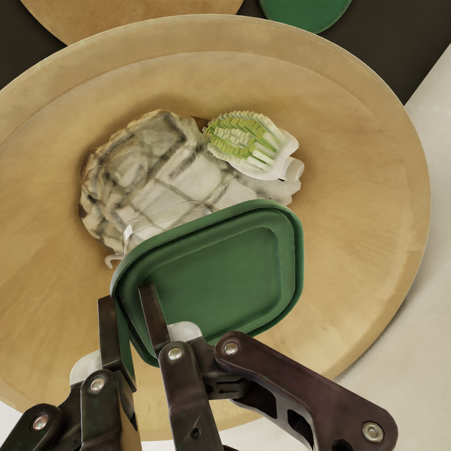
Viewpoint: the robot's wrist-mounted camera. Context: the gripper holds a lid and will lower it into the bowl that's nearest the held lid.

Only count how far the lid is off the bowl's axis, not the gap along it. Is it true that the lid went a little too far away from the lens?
No
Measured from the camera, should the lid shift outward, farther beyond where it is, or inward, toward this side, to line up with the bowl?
Outward
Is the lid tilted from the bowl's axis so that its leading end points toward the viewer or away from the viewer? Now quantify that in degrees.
toward, 8.8°
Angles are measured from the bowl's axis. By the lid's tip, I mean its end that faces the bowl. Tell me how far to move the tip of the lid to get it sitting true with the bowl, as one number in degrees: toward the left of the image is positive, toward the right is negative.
-7.9°
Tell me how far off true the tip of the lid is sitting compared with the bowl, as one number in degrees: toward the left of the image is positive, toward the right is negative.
7.9°
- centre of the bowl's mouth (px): [216, 288]
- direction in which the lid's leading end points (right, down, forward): [-0.39, -0.57, 0.72]
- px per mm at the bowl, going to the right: 1.6
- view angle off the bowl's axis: 42.0°
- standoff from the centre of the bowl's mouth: 36.7 mm
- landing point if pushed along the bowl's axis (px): [203, 248]
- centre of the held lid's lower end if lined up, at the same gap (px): [229, 331]
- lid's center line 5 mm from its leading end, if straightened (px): [218, 294]
